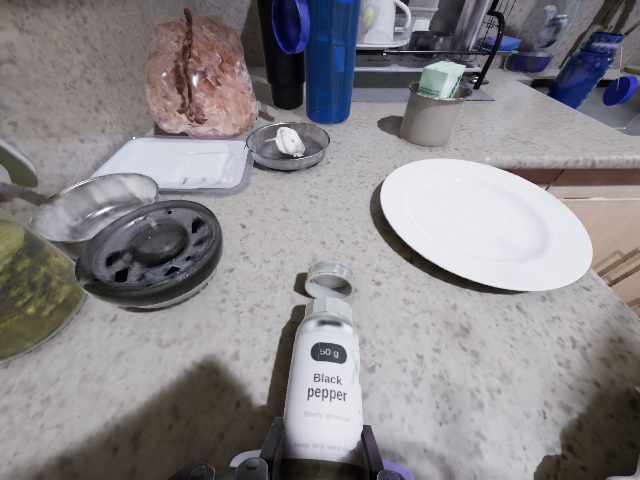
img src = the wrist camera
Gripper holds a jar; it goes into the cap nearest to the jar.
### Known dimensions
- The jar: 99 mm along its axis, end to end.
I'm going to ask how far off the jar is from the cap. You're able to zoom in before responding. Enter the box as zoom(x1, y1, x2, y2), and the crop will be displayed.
zoom(150, 180, 450, 480)
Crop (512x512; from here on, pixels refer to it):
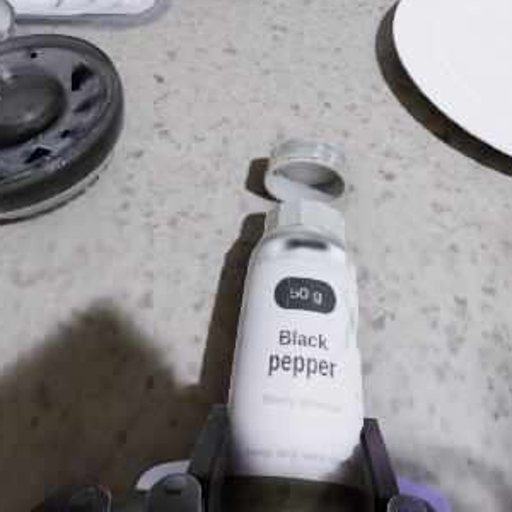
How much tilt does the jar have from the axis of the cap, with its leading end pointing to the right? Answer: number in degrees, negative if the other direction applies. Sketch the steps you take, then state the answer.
Leading end at [304, 223]
50 mm back along its center line: [298, 342]
If it were straight, that would be at [296, 345]
The difference has a component of 1.6 px to the right
At about 2.69 px/mm, that's 1.6 / 2.69 = 0.6 mm
Its back end leans asin(0.6 / 50) = 1° that way, so its leading end points to the left
Final answer: -1
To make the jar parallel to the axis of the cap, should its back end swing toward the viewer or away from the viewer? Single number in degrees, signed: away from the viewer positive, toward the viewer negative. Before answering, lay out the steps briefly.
Leading end at [304, 223]
50 mm back along its center line: [298, 342]
If it were straight, that would be at [296, 345]
The difference has a component of 2.6 px toward the viewer
At about 0.78 px/mm, that's 2.6 / 0.78 = 3.3 mm
Its back end leans asin(3.3 / 50) = 4° that way, so its leading end points away from the viewer
Final answer: 4
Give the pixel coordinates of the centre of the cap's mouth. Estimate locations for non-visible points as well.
[306, 185]
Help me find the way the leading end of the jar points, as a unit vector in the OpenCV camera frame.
[0.07, -0.65, 0.76]
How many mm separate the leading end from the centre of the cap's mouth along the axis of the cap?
20.8 mm
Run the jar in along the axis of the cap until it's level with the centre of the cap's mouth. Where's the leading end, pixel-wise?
[306, 185]
